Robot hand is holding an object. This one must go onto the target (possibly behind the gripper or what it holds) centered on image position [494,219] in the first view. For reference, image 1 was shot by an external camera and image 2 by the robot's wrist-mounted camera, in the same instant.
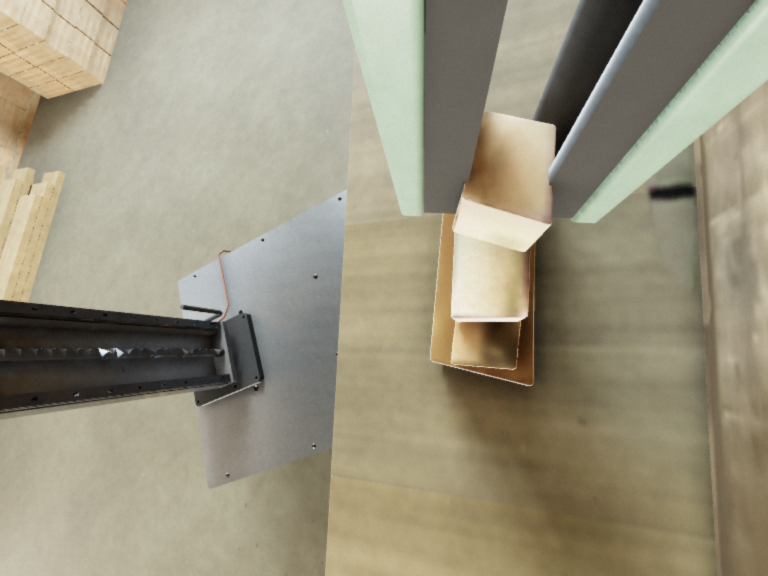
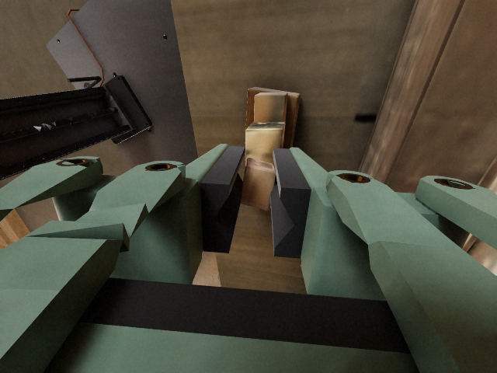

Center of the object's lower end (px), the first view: (495, 202)
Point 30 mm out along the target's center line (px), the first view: (501, 135)
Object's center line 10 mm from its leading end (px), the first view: (508, 170)
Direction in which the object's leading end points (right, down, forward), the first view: [0.12, 0.30, 0.95]
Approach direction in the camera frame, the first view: [0.31, 0.19, 0.93]
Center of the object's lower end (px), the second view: (258, 179)
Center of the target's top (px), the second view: (261, 171)
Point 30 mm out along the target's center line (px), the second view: (247, 203)
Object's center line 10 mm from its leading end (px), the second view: (257, 187)
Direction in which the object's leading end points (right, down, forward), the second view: [0.07, -0.40, 0.92]
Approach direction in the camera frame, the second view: [0.25, -0.49, 0.84]
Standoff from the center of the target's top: 8.7 mm
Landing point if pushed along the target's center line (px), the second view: (261, 171)
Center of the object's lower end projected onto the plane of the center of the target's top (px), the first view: (494, 219)

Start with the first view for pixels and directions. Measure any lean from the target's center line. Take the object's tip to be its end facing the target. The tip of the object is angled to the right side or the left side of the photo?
It is angled to the left side.

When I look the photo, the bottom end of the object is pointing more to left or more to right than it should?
left

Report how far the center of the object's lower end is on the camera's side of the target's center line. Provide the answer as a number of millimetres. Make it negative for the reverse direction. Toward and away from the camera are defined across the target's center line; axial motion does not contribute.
-0.1

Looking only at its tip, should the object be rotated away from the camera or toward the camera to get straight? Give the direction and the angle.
Away from the camera, 8°

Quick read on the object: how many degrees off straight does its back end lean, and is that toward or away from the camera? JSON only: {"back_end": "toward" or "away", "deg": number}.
{"back_end": "away", "deg": 8}

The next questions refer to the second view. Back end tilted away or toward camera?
toward

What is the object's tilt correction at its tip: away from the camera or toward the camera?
The tip needs 10° toward the camera.
